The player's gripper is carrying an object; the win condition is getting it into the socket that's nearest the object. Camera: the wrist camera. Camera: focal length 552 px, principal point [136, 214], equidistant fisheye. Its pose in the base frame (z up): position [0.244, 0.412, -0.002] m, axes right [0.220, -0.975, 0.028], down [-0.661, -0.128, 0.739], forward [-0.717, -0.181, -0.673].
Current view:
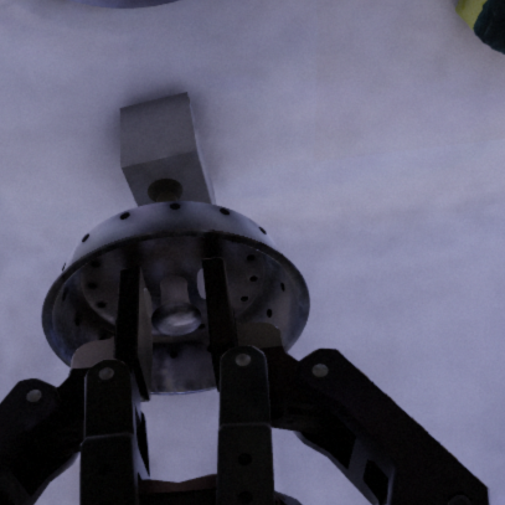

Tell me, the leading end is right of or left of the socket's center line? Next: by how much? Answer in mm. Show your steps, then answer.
Leading end at [166, 197], socket at [165, 191]
Gap along the axis ≈ 1.5 mm
Pushed straight in, it lands at [166, 195]
Its miss has a component of 0.6 px right
Scale that way ≈ 2.62 px/mm
Offset = 0.6 / 2.62 = 0.2 mm
=> 0.2 mm right
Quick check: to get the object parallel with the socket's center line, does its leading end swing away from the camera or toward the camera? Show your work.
If it were straight, the object would be seen about 46° from end-on
It's seen about 40° from end-on
Its back end leans 46 - 40 = 6° toward the camera, so its leading end points away from the camera
=> Toward
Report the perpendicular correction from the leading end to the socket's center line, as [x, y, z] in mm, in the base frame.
[1.9, 0.9, 0.0]
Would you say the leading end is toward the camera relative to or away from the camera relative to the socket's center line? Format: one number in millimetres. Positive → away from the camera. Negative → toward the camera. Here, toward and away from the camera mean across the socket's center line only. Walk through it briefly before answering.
Leading end at [166, 197], socket at [165, 191]
Gap along the axis ≈ 1.5 mm
Pushed straight in, it lands at [166, 195]
Its miss has a component of 3.8 px away from the camera
Scale that way ≈ 1.83 px/mm
Offset = 3.8 / 1.83 = 2.1 mm
=> +2.1
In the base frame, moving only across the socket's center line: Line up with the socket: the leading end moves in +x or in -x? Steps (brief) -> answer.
Move right ≈ -0.2 mm, along [0.32, -0.95, 0.00]
Move away from the camera ≈ -2.1 mm, along [-0.95, -0.32, 0.00]
x: -0.2 × 0.32 + -2.1 × -0.95 = 1.9 mm
=> +x
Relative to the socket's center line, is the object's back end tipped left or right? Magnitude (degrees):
0°
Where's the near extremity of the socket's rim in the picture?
[164, 178]
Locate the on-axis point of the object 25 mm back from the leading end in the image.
[170, 243]
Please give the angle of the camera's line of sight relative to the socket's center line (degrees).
45
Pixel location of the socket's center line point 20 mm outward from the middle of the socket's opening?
[168, 231]
